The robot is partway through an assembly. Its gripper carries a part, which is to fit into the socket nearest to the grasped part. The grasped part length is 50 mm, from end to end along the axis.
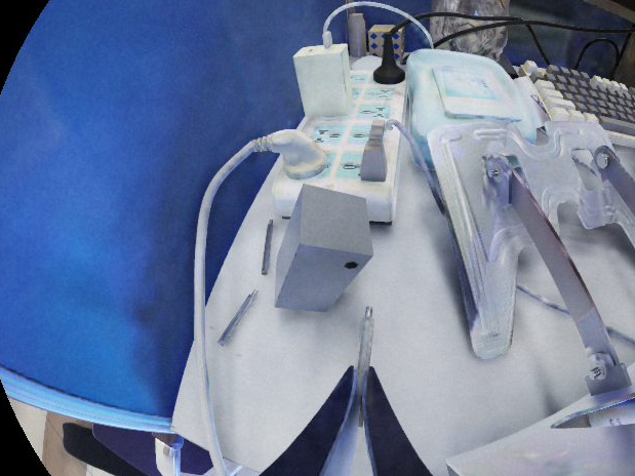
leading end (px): (369, 307)
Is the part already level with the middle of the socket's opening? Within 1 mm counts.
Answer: no
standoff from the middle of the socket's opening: 24.2 mm
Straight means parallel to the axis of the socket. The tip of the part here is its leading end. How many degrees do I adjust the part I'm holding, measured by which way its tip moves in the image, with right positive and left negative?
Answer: -13°
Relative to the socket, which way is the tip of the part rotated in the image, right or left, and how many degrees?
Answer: Right, 13 degrees
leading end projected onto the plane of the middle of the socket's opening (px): (363, 259)
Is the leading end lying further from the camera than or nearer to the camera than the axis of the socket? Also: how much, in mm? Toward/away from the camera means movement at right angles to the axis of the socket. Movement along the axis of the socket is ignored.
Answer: 4.5 mm nearer
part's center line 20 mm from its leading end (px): (363, 352)
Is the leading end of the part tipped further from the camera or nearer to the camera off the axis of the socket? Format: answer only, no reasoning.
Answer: further
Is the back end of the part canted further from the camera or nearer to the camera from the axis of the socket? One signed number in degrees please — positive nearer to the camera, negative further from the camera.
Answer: 7
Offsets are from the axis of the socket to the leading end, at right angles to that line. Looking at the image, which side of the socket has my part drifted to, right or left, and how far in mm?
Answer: Right, 6.0 mm
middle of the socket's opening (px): (351, 265)
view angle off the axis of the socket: 60 degrees
